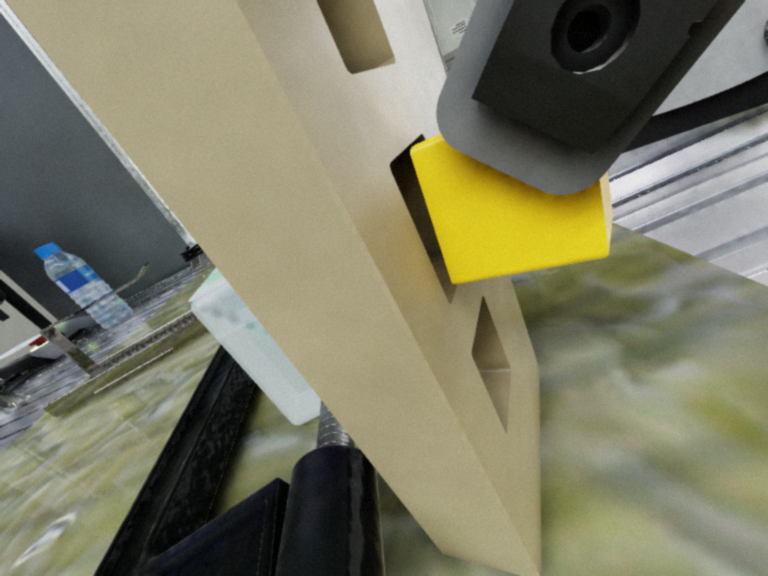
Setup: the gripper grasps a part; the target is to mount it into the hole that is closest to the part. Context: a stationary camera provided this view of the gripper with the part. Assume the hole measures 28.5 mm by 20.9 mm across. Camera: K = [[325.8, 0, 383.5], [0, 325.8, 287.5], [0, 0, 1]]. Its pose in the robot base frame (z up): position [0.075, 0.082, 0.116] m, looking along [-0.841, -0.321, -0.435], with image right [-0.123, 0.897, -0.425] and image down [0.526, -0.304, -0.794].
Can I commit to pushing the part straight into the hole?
No. Turn the part 7.7° counterclockwise, as seen from its tail end. Then push it straight in.
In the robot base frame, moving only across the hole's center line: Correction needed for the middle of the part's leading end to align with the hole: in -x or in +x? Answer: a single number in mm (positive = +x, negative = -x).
-0.7
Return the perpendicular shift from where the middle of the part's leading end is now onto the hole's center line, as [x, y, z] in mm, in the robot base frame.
[-0.7, 0.2, -1.6]
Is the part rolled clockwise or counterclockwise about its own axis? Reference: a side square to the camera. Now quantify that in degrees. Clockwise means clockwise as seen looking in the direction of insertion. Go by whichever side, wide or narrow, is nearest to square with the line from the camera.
counterclockwise, 11.5°
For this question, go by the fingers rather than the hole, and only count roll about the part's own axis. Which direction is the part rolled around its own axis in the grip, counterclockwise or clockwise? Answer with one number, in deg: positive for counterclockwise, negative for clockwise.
-5.0
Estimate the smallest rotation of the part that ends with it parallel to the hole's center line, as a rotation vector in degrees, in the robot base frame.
[2, 0, -1]
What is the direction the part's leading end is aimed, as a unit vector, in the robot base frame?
[-0.24, -0.97, 0.03]
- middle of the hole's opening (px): [436, 217]
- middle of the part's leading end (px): [444, 208]
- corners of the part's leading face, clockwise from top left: [408, 147], [435, 136], [469, 251], [452, 286]
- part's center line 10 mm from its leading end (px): [498, 192]
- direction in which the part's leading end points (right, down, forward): [-0.85, 0.15, 0.50]
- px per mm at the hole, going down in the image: 5.2
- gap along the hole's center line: 2.4 mm
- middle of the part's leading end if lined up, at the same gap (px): [447, 214]
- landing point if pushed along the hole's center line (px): [432, 212]
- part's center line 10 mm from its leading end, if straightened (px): [498, 191]
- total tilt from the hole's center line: 1.8°
